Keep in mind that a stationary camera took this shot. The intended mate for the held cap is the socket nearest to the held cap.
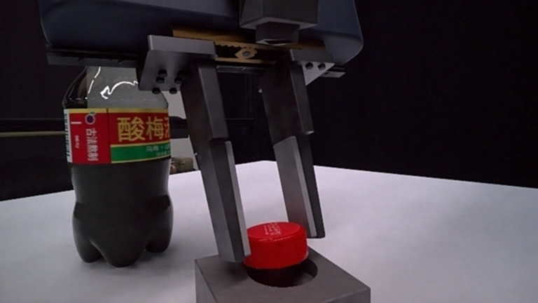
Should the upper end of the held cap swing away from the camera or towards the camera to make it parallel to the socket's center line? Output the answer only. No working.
Towards

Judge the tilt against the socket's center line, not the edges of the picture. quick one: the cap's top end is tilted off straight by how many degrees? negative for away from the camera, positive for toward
-5°

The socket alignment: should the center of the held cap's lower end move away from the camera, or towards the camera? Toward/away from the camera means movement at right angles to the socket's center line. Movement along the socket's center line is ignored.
Towards

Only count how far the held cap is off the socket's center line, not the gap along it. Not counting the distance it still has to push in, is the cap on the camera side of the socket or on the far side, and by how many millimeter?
On the far side, 3.3 mm.

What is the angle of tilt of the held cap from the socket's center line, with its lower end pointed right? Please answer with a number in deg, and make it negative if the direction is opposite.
5
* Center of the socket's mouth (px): (281, 268)
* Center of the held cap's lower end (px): (275, 256)
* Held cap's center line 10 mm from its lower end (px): (273, 234)
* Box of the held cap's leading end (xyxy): [242, 245, 308, 270]
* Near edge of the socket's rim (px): (282, 287)
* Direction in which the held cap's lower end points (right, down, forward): [0.10, 0.99, 0.02]
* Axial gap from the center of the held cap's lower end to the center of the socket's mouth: 3.9 mm
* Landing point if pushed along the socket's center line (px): (275, 264)
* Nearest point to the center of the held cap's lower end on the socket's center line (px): (281, 259)
